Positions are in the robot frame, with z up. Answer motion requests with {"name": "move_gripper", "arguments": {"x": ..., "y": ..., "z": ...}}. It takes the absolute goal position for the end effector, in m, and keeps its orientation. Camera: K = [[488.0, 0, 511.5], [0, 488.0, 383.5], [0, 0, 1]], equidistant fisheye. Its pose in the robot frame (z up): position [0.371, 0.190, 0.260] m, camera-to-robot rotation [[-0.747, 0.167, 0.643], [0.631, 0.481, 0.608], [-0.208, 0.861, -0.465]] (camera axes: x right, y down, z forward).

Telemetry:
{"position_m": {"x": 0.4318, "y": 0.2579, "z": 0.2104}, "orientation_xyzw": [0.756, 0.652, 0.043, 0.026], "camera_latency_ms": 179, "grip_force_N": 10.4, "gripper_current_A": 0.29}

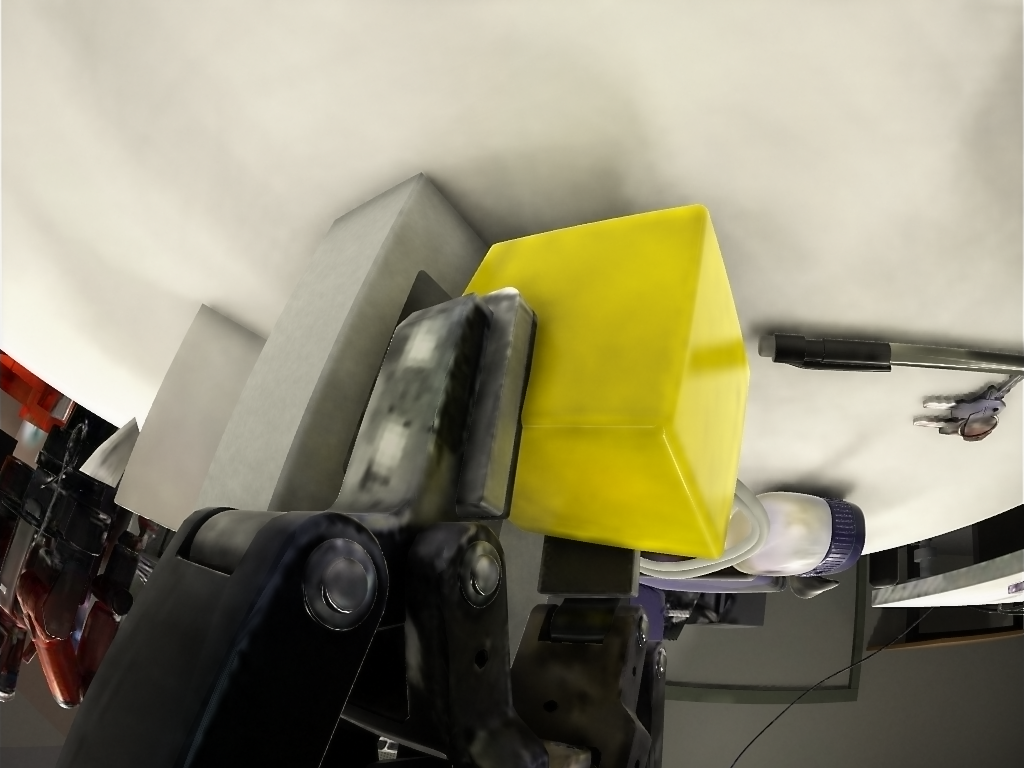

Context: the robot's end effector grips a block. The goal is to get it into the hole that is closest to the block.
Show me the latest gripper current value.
0.29 A
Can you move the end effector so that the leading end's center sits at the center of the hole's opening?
{"name": "move_gripper", "arguments": {"x": 0.4418, "y": 0.2546, "z": 0.2170}}
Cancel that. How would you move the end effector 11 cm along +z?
{"name": "move_gripper", "arguments": {"x": 0.4318, "y": 0.2579, "z": 0.3204}}
